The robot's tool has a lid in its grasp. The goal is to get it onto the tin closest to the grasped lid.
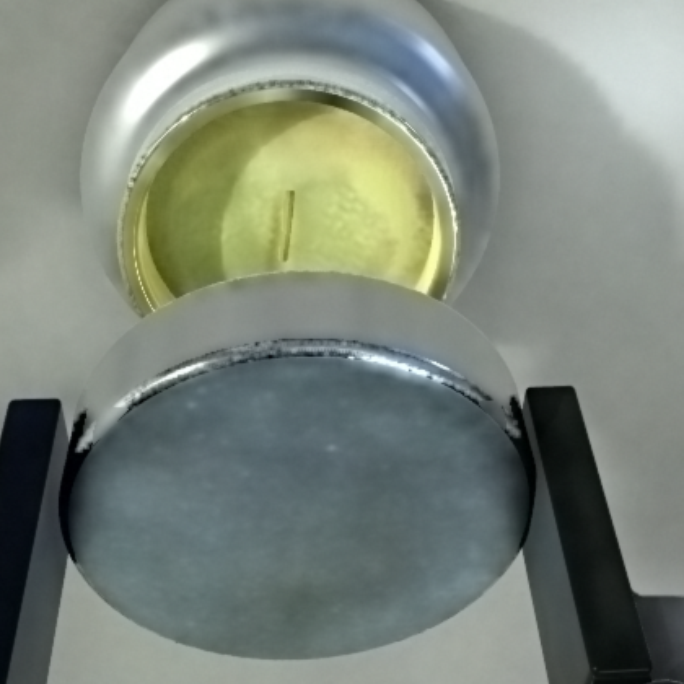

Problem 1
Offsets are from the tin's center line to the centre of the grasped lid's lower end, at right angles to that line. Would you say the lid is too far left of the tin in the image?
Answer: No
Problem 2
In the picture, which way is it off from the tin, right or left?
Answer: right
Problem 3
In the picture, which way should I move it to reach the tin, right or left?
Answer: left
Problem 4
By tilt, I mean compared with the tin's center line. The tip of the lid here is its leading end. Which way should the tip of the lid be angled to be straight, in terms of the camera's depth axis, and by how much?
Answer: Away from the camera, 14°
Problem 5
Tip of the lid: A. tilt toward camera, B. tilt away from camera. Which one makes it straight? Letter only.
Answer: B
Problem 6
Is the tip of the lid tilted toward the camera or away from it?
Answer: toward
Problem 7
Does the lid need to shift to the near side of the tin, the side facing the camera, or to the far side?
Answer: near
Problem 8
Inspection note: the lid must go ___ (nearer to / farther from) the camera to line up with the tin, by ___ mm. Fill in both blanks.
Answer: Nearer to, 14.2 mm
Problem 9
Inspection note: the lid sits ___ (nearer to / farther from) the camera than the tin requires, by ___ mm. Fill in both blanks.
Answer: Farther from, 14.2 mm
